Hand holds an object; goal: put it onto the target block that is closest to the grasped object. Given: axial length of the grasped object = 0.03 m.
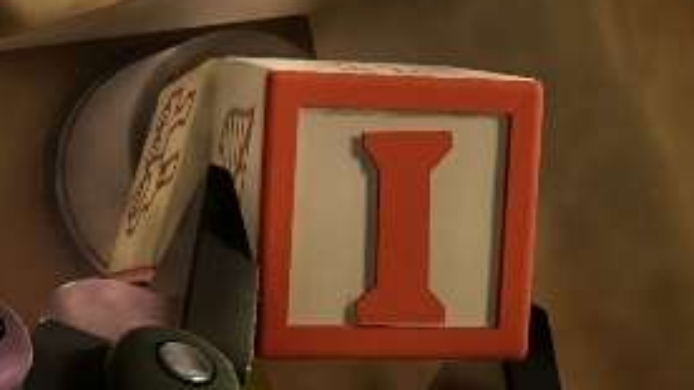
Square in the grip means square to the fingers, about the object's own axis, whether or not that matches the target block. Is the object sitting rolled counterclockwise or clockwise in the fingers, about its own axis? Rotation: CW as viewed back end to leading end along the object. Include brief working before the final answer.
Across its leading end, its midline runs from [323, 304] to [336, 61]
Square in the fingers, that would run from [281, 295] to [378, 70]
So it's rolled about 21° counterclockwise
So: counterclockwise
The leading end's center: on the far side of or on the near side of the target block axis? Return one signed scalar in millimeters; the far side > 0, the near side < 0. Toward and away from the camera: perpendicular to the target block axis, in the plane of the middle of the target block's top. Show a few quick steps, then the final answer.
Leading end at [329, 183], target block at [285, 193]
Gap along the axis ≈ 17.9 mm
Pushed straight on, it lands at [284, 195]
Its miss has a component of 2.0 px to the near side
Scale that way ≈ 7.06 px/mm
Offset = 2.0 / 7.06 = 0.3 mm
So: -0.3
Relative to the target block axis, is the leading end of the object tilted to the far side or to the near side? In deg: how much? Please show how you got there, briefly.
Leading end at [329, 183]
30 mm back along its center line: [400, 220]
If it were straight, that would be at [428, 156]
The difference has a component of 40.5 px to the near side
At about 8.9 px/mm, that's 40.5 / 8.9 = 4.6 mm
Its back end leans asin(4.6 / 30) = 9° that way, so its leading end points to the far side
So: far side, 9°
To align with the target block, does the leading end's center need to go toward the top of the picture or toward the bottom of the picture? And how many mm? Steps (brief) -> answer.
Leading end at [329, 183], target block at [285, 193]
Gap along the axis ≈ 17.9 mm
Pushed straight on, it lands at [284, 195]
Its miss has a component of 1.3 px toward the bottom of the picture
Scale that way ≈ 7.48 px/mm
Offset = 1.3 / 7.48 = 0.2 mm
So: up, 0.2 mm
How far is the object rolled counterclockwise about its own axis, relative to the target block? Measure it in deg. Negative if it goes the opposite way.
16
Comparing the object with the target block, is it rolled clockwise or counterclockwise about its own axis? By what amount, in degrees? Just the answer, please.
counterclockwise, 16°
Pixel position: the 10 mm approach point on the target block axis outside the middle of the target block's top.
[310, 187]
